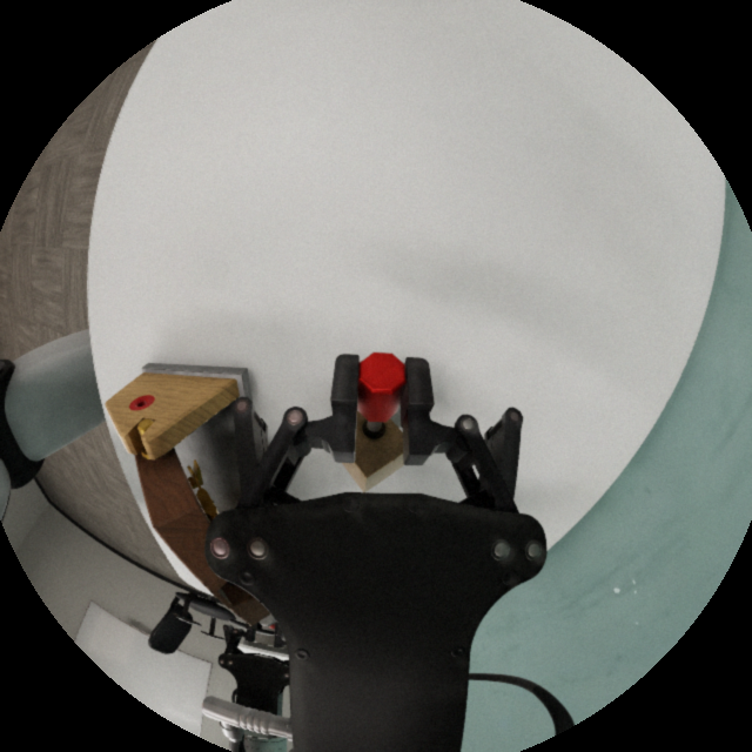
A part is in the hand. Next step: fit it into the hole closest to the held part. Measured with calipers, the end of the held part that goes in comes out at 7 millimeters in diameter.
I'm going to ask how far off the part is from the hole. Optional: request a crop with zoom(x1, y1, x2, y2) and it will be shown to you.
zoom(320, 350, 440, 470)
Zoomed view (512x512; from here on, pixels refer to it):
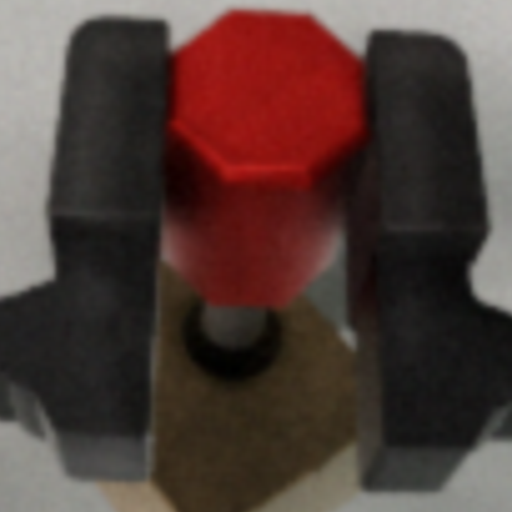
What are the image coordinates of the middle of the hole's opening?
x=232, y=334
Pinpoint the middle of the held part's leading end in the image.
x=232, y=324
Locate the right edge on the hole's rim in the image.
x=282, y=342
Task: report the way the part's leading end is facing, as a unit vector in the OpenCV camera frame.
[-0.06, 0.49, 0.87]
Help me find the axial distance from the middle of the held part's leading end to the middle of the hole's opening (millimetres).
2.2 mm
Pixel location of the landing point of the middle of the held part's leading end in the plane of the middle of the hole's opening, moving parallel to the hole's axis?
x=231, y=333
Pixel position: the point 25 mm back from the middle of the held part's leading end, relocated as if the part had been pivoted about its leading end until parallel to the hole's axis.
x=251, y=206
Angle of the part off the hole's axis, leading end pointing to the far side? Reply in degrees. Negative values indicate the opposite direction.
9.4
